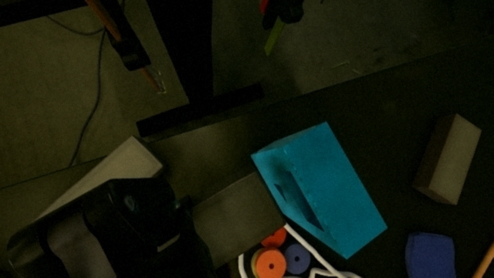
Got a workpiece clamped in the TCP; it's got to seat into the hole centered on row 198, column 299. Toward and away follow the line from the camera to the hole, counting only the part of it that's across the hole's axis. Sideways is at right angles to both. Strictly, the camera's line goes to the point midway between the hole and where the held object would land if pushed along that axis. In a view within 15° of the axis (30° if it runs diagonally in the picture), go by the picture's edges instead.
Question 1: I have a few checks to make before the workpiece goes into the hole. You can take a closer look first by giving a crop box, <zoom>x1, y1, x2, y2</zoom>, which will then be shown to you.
<zoom>150, 58, 370, 278</zoom>
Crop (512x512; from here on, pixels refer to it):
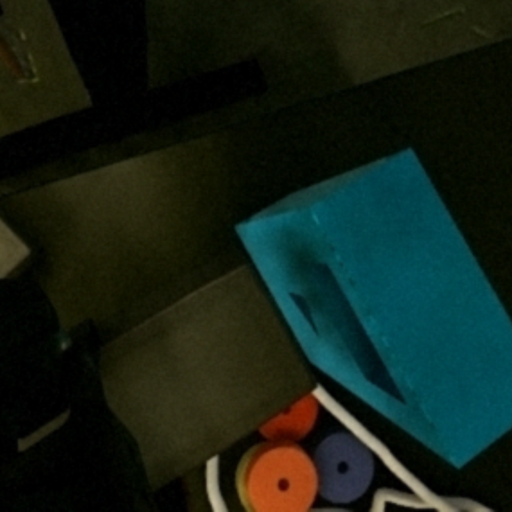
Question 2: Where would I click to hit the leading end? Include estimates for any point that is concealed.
(275,310)
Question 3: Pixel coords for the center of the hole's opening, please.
(348,326)
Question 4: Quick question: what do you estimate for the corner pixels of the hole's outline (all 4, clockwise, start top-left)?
(298,261), (327,264), (408,406), (365,380)
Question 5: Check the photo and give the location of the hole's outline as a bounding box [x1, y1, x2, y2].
[298, 261, 408, 406]
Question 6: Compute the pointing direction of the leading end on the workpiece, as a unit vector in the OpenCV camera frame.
[0.86, -0.49, 0.12]
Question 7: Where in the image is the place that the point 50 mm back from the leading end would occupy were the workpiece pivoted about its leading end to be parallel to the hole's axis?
(148,389)
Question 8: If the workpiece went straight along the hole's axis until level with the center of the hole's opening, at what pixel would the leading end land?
(321,281)
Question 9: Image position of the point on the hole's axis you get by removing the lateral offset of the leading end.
(302,357)
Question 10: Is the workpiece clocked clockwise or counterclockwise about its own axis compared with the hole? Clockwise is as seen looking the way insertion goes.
clockwise
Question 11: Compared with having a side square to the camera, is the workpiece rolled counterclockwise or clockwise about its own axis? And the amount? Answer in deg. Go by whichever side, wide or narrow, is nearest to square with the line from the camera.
clockwise, 23°
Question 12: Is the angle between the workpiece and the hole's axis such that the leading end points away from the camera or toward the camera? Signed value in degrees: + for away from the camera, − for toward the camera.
-4
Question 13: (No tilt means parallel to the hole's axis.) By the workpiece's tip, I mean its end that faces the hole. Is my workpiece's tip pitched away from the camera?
No.
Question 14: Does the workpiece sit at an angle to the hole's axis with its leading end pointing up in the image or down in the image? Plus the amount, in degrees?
down, 1°
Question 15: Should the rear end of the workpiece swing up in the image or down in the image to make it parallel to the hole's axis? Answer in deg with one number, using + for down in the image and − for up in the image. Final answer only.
1
